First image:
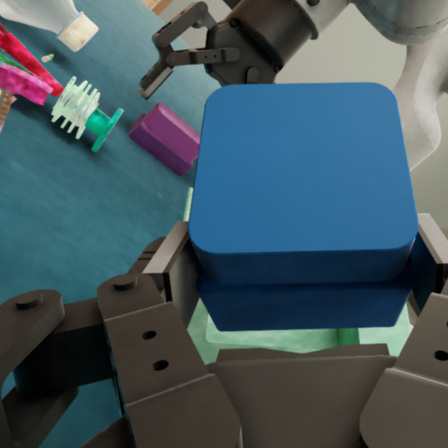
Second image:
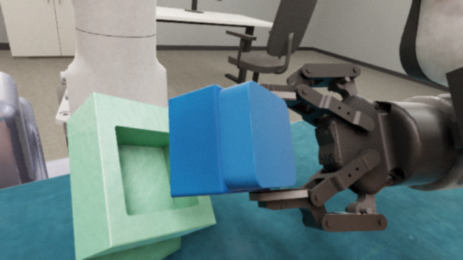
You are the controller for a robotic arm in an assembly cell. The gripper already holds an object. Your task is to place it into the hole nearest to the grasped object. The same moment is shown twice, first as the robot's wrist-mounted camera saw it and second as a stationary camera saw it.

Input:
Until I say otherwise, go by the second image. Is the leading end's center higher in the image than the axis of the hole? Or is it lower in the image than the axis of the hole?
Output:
lower
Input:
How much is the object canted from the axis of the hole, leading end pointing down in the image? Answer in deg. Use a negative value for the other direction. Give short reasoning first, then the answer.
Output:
Leading end at x=200, y=150
50 mm back along its center line: x=261, y=139
If it were straight, that would be at x=252, y=120
The difference has a component of 21.1 px down in the image
At about 1.54 px/mm, that's 21.1 / 1.54 = 13.7 mm
Its back end leans asin(13.7 / 50) = 16° that way, so its leading end points up in the image
=> -16
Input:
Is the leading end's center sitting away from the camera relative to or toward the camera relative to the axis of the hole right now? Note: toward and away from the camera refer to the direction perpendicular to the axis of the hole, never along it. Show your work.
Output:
The second image: leading end at x=200, y=150, hole at x=159, y=168
The first image: leading end at x=305, y=247, hole at x=285, y=276
Let g be the gap along the axis, d the offset away from the second image's camera, and s the offset downward in the second image
s ≈ 3.9 mm
In the second image it looks 31.7 mm out along the axis: 0.66 g + 0.75 d - 0.01 s = 31.7
In the first image it looks 13.5 mm out along the axis: 0.52 g - 0.6 d - 0.6 s = 13.5
Solving: g = 39.3 mm, d = 7.7 mm
=> away
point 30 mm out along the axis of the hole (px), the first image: x=300, y=242
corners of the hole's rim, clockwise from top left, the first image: x=220, y=210, x=347, y=226, x=360, y=351, x=205, y=342
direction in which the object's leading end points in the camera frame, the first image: [0.00, 0.57, 0.82]
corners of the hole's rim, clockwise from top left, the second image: x=114, y=125, x=183, y=134, x=199, y=205, x=126, y=216
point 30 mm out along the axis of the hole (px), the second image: x=184, y=153
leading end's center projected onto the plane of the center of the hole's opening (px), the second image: x=168, y=168
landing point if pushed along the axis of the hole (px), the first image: x=285, y=293
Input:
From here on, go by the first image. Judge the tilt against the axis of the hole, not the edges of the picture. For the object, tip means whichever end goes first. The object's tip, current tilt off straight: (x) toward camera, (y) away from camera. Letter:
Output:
y
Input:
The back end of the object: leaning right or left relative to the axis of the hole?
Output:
left
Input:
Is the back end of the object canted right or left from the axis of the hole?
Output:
left
